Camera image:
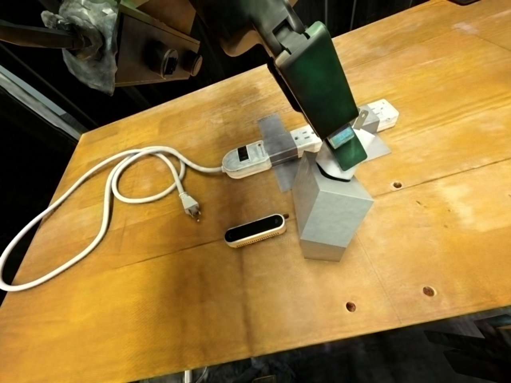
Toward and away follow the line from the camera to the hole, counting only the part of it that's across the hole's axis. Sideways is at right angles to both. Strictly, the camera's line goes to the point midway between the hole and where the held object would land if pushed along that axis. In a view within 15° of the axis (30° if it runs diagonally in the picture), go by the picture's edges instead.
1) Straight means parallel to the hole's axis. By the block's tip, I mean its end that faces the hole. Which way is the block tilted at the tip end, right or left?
Left

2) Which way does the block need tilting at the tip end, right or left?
Right
